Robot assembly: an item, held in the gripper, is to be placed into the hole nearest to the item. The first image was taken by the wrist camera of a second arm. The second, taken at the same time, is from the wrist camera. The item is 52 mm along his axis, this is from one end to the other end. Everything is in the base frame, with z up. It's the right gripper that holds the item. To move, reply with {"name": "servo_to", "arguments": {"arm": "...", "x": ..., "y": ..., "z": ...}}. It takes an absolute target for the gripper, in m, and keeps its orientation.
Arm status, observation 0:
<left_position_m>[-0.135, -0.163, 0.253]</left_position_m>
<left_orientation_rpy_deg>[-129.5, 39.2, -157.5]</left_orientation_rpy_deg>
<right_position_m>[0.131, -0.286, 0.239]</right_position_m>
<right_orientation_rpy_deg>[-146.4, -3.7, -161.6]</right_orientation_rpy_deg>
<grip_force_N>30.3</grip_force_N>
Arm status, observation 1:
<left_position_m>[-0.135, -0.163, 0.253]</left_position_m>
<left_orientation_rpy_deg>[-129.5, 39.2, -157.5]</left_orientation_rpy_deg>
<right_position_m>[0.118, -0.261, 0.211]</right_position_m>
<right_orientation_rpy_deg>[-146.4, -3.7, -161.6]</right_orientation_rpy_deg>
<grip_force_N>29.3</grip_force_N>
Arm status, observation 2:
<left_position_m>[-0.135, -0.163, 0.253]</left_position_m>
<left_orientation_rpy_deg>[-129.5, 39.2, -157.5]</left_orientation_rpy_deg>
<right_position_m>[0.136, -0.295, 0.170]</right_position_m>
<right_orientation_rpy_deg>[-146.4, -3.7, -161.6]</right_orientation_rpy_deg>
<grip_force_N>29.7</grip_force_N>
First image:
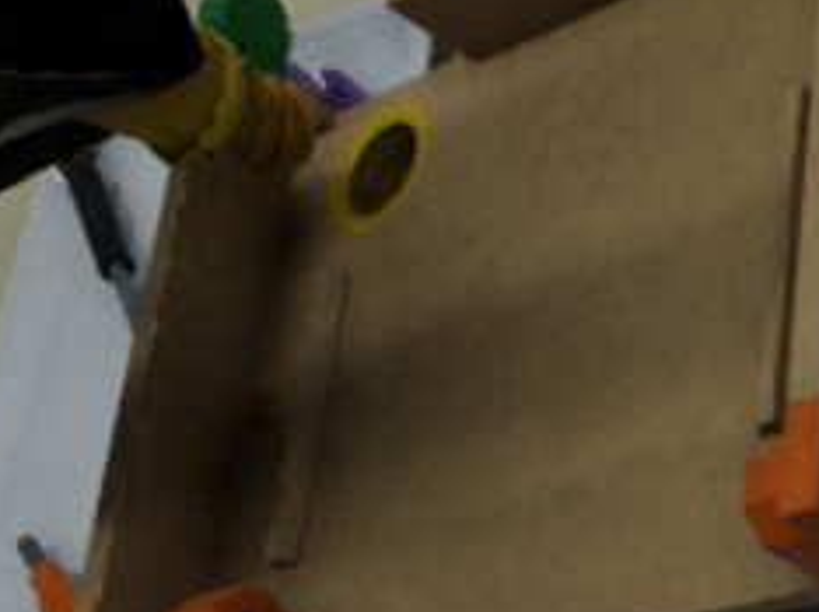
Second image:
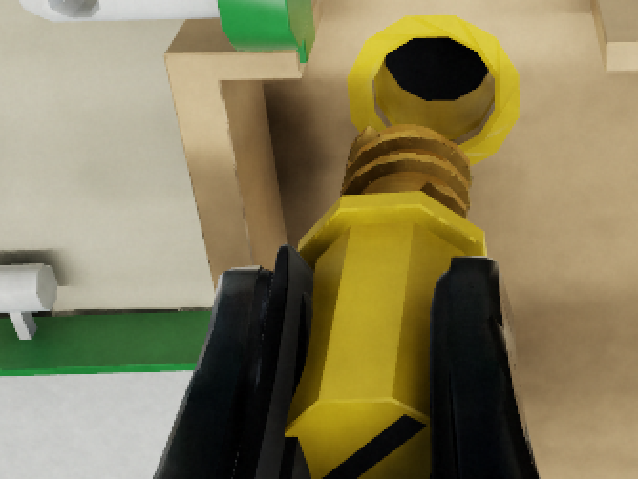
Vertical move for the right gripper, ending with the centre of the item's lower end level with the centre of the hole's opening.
{"name": "servo_to", "arguments": {"arm": "right", "x": 0.136, "y": -0.295, "z": 0.152}}
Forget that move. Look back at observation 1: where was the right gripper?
[0.118, -0.261, 0.211]
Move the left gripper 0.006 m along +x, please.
{"name": "servo_to", "arguments": {"arm": "left", "x": -0.129, "y": -0.163, "z": 0.253}}
